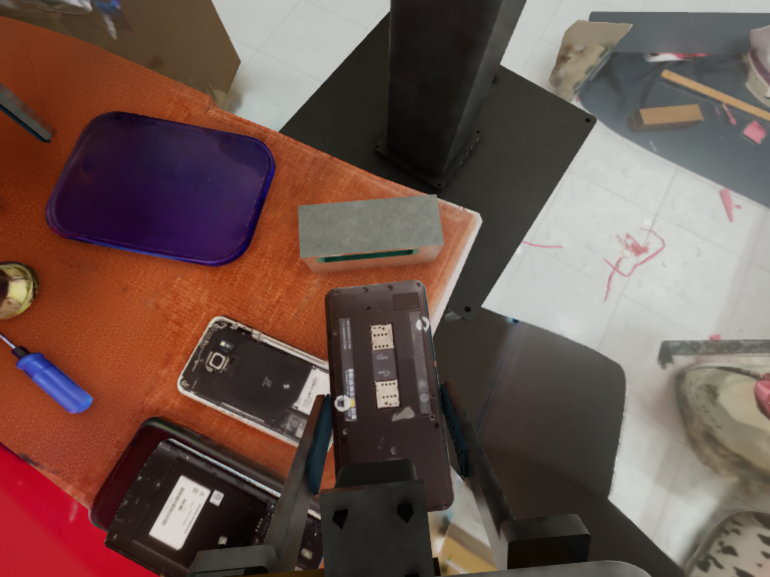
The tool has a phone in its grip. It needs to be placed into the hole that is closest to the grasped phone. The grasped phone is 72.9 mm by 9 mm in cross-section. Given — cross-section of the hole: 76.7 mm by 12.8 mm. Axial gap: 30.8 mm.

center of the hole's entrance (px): [367, 256]
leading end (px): [374, 285]
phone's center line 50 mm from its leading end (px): [381, 355]
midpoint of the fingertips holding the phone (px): [385, 400]
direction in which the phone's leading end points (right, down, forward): [-0.11, -0.97, 0.21]
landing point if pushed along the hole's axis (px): [370, 245]
